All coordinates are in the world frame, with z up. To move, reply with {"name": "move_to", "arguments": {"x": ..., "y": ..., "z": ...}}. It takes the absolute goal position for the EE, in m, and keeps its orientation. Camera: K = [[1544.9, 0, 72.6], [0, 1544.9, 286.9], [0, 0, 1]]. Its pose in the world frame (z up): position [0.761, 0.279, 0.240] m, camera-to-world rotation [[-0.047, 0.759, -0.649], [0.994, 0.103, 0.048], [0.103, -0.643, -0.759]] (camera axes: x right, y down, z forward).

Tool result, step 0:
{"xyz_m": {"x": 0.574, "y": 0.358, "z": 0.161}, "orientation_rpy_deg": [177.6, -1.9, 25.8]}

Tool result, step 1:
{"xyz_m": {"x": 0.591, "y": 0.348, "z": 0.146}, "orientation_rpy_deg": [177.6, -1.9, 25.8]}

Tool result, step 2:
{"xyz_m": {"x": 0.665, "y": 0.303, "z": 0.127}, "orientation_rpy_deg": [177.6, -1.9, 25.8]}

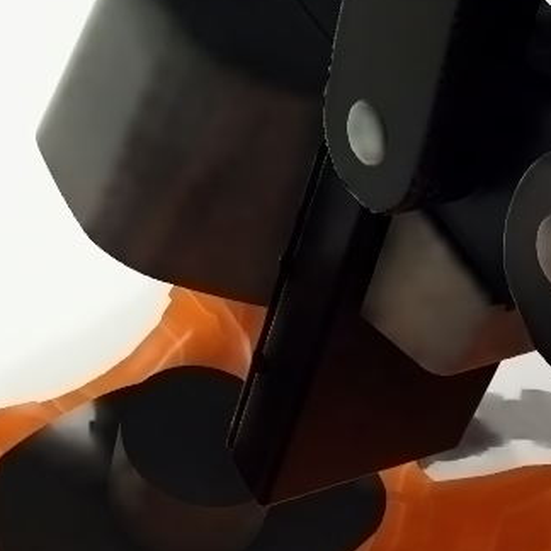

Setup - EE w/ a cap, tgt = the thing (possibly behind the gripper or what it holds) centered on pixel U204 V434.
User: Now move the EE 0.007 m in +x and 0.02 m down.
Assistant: {"name": "move_to", "arguments": {"x": 0.672, "y": 0.303, "z": 0.107}}
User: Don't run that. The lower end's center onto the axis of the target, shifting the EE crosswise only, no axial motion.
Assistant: {"name": "move_to", "arguments": {"x": 0.667, "y": 0.302, "z": 0.127}}
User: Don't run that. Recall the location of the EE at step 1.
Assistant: {"x": 0.591, "y": 0.348, "z": 0.146}
